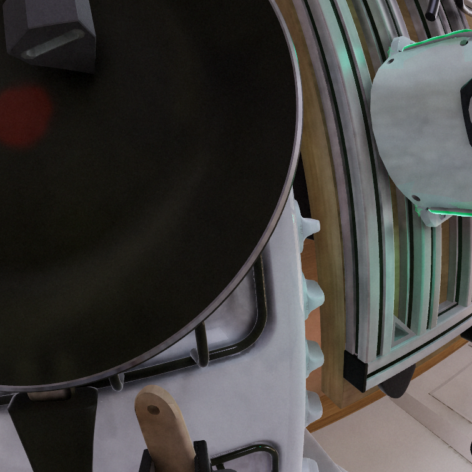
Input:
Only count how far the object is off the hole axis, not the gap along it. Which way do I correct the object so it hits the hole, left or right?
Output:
left
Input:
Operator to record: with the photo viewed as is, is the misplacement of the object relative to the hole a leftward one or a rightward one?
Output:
Rightward
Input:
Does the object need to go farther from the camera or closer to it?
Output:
Farther from the camera, by 6.2 mm.
